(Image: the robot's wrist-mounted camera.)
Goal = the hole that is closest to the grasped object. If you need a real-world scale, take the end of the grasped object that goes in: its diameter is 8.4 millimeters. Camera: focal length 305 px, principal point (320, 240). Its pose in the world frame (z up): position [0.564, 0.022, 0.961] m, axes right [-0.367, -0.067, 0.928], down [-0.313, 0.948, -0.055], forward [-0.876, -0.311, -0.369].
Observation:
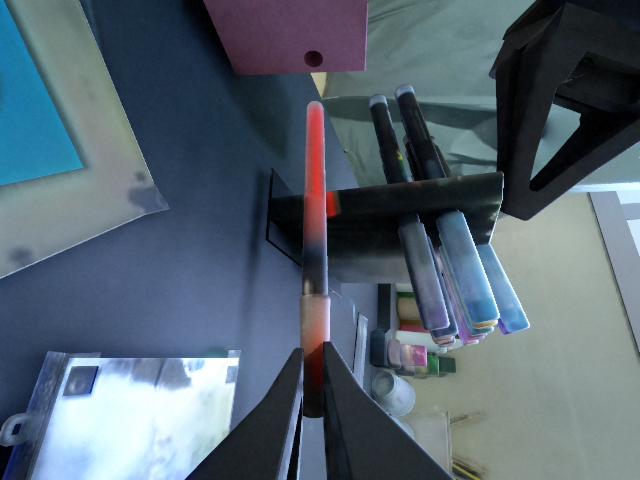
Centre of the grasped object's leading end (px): (315, 105)
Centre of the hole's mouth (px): (313, 59)
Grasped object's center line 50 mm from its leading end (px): (314, 201)
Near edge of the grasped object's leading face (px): (315, 99)
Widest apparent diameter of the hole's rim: 19 px
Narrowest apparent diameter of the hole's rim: 16 px
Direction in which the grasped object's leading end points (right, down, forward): [0.00, -0.95, 0.32]
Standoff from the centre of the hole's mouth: 25.3 mm
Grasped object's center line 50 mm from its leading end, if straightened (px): (306, 202)
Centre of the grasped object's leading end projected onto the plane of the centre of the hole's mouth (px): (318, 63)
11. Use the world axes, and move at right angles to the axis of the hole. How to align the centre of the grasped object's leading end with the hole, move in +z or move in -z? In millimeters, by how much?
-z, 1.5 mm
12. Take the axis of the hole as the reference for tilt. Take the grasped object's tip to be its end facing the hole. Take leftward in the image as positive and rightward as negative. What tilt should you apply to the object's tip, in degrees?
-4°
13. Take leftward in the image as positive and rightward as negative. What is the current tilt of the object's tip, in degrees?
4°
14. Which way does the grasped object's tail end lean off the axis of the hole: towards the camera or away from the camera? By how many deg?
Towards, 1°
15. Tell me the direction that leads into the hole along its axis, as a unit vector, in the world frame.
[0.00, -1.00, 0.00]
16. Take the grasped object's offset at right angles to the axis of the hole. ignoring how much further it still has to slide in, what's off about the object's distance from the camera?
it's too far
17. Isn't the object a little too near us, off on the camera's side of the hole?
No
